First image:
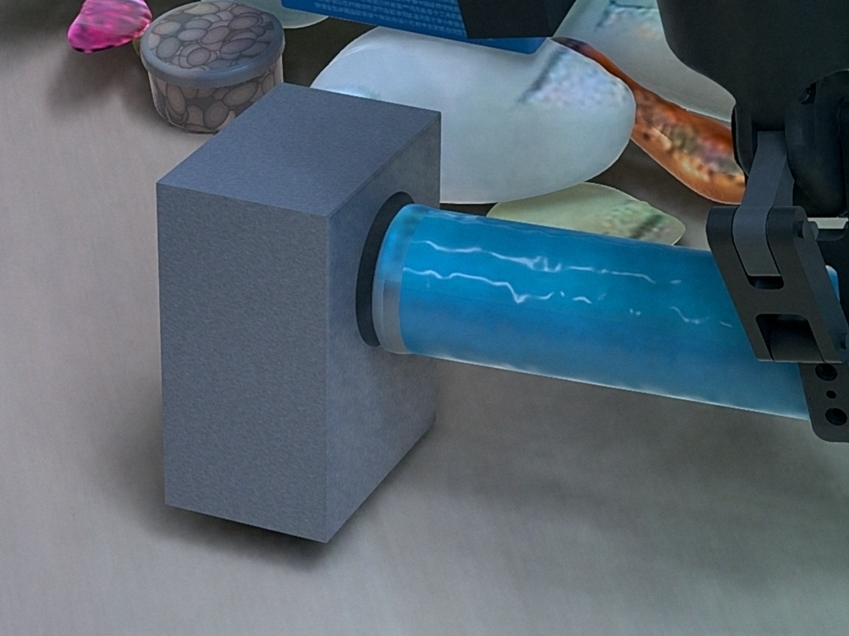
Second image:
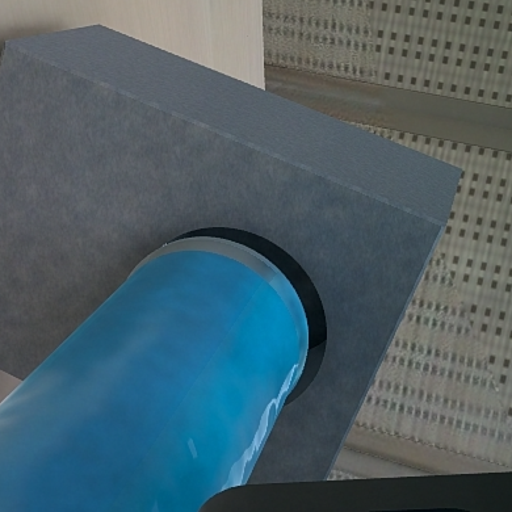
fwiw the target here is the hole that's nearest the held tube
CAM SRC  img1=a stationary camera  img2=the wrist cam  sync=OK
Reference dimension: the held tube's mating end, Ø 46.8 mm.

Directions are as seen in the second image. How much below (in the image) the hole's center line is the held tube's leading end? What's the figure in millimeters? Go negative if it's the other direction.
-0.6
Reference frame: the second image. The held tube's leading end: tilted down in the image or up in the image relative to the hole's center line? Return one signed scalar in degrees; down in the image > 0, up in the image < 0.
-3
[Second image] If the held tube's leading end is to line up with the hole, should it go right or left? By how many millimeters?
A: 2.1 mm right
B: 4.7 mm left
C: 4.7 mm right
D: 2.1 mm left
A
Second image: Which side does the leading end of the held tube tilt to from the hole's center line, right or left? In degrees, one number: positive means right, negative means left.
0
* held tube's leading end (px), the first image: [396, 277]
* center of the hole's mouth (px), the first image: [388, 269]
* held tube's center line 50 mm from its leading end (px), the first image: [550, 301]
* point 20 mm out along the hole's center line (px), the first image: [447, 281]
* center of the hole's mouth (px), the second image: [226, 324]
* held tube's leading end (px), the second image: [214, 325]
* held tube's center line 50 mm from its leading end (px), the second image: [139, 431]
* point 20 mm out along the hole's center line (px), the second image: [200, 356]
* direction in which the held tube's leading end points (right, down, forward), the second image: [0.33, -0.34, 0.88]
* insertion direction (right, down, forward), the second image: [0.34, -0.29, 0.90]
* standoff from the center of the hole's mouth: 2.9 mm
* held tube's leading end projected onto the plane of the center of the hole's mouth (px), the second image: [218, 321]
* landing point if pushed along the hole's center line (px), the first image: [388, 275]
